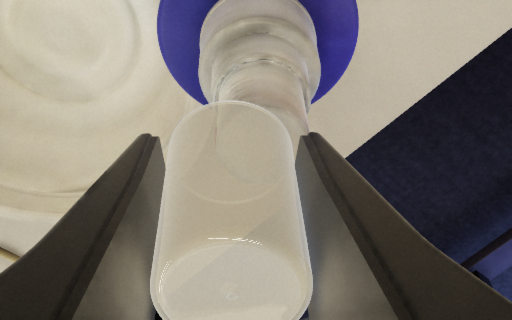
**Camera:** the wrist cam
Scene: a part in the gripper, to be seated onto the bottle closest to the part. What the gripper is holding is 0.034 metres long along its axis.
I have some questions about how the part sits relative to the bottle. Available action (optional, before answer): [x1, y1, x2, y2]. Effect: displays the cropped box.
[70, 20, 370, 320]
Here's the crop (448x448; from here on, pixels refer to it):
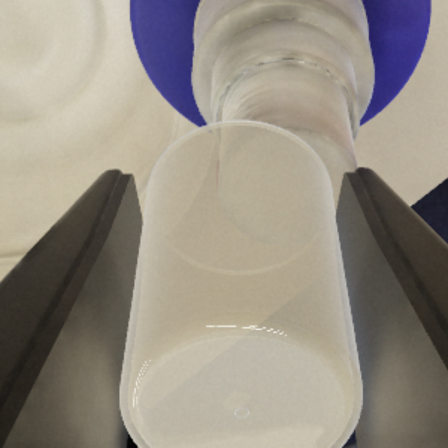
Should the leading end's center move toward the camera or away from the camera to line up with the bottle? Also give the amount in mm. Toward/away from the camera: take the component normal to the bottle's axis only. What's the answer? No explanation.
Away, 0.2 mm
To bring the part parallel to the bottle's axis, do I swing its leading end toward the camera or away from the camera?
Toward
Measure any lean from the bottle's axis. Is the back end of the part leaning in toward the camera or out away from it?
toward
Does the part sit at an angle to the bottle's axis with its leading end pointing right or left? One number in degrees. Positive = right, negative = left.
-1
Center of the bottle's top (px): (289, 193)
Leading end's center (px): (240, 201)
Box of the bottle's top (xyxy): [218, 132, 359, 249]
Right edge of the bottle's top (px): (361, 191)
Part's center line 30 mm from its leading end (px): (241, 382)
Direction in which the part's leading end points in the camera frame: [-0.04, -0.56, 0.83]
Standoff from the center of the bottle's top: 1.6 mm
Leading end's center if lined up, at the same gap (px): (289, 201)
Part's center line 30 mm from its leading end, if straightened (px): (237, 389)
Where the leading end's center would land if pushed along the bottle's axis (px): (240, 193)
